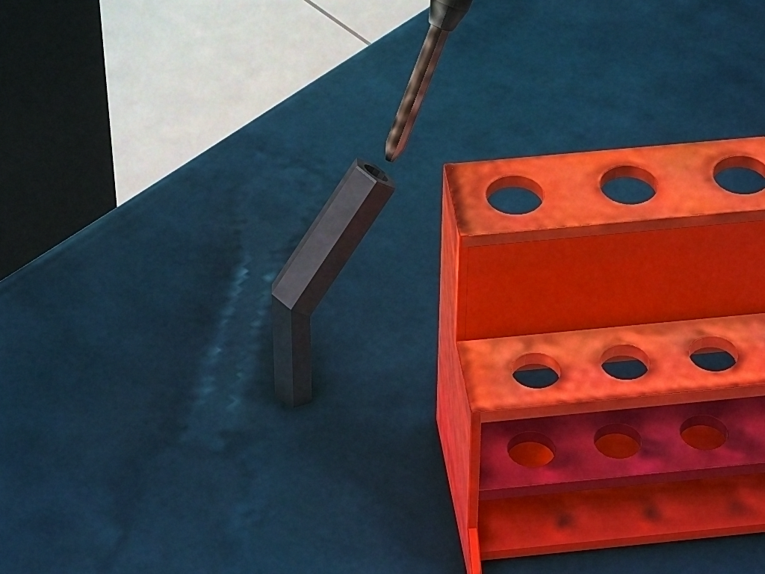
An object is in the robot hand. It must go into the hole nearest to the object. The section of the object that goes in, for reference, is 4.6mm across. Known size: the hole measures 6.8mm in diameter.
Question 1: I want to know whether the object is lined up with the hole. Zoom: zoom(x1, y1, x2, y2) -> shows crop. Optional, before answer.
zoom(350, 0, 560, 210)
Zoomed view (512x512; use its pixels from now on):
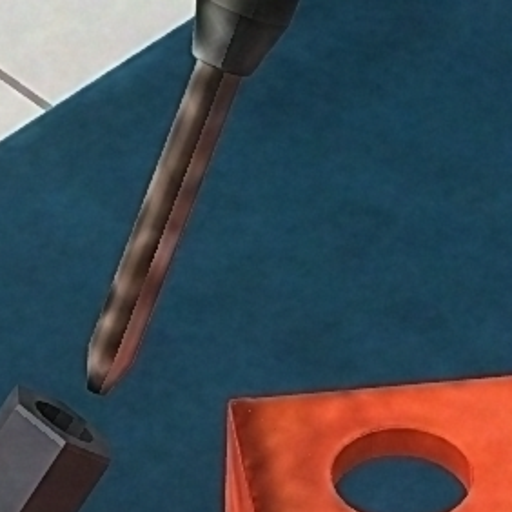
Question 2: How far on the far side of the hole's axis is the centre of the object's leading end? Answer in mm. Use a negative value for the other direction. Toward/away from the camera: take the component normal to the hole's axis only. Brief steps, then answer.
Leading end at (96, 391), hole at (64, 421)
Gap along the axis ≈ 5.1 mm
Pushed straight in, it lands at (68, 434)
Its miss has a component of 8.0 px toward the camera
Scale that way ≈ 2.59 px/mm
Offset = 8.0 / 2.59 = 3.1 mm
Answer: -3.1
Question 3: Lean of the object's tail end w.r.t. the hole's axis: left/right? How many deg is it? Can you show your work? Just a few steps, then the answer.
Leading end at (96, 391)
30 mm back along its center line: (206, 103)
If it were straight, that would be at (267, 136)
The difference has a component of 68.3 px left
At about 10.53 px/mm, that's 68.3 / 10.53 = 6.5 mm
Its tail end leans asin(6.5 / 30) = 13° that way, so its leading end points right
Answer: 13° left
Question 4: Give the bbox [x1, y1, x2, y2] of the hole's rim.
[35, 401, 93, 442]
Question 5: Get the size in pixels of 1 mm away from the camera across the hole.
2.6
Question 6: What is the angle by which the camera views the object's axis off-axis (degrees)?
77
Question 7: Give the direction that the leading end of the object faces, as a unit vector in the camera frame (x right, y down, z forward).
[-0.35, 0.90, 0.27]
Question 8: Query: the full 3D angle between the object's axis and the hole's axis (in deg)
12
